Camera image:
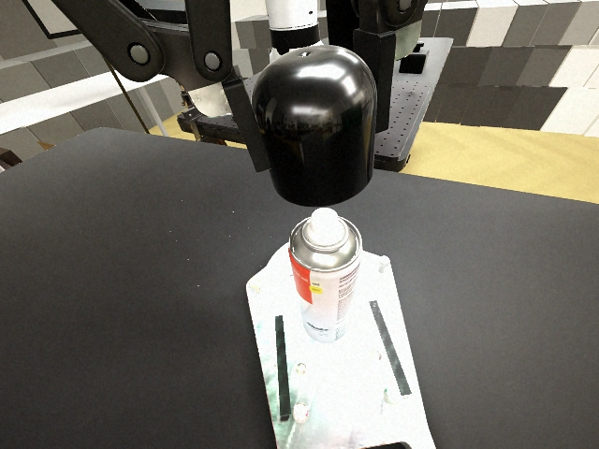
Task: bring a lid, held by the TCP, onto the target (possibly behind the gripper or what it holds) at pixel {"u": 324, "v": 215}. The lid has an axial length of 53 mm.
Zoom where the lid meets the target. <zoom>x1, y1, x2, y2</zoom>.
<zoom>200, 30, 460, 290</zoom>
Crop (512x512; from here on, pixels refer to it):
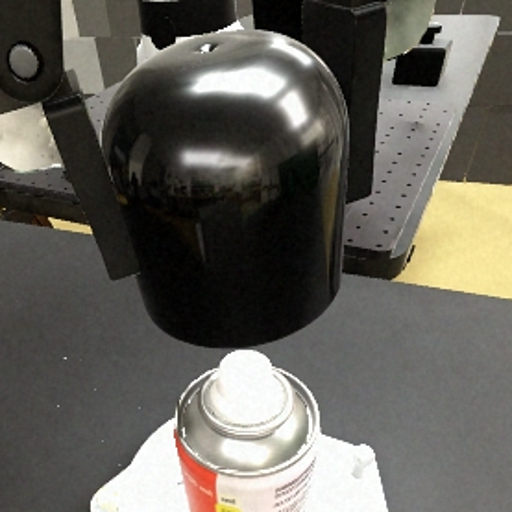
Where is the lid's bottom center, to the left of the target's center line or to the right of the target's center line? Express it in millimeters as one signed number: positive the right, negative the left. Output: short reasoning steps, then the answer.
Bottom at [238, 277], target at [244, 365]
Gap along the axis ≈ 31.4 mm
Pushed straight on, it lands at [240, 361]
Its miss has a component of 3.8 px to the left
Scale that way ≈ 3.19 px/mm
Offset = 3.8 / 3.19 = 1.2 mm
So: -1.2
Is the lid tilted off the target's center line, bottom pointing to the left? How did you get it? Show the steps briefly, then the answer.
Bottom at [238, 277]
50 mm back along its center line: [209, 65]
If it were straight, that would be at [233, 56]
The difference has a component of 24.1 px to the left
At about 5.32 px/mm, that's 24.1 / 5.32 = 4.5 mm
Its tail end leans asin(4.5 / 50) = 5° that way, so its bottom points to the right
So: No
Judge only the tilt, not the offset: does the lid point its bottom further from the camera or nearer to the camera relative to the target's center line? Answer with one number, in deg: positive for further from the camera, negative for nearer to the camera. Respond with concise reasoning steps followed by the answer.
Bottom at [238, 277]
50 mm back along its center line: [209, 65]
If it were straight, that would be at [233, 56]
The difference has a component of 4.5 px nearer to the camera
At about 1.39 px/mm, that's 4.5 / 1.39 = 3.2 mm
Its tail end leans asin(3.2 / 50) = 4° that way, so its bottom points further from the camera
So: 4
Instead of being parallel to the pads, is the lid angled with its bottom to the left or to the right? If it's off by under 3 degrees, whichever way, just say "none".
none
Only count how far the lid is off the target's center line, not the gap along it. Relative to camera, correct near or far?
Near
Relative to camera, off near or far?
Far
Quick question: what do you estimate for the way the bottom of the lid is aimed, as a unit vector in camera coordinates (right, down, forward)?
[0.18, 0.63, 0.76]
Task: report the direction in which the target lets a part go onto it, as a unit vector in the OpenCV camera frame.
[0.09, 0.68, 0.73]
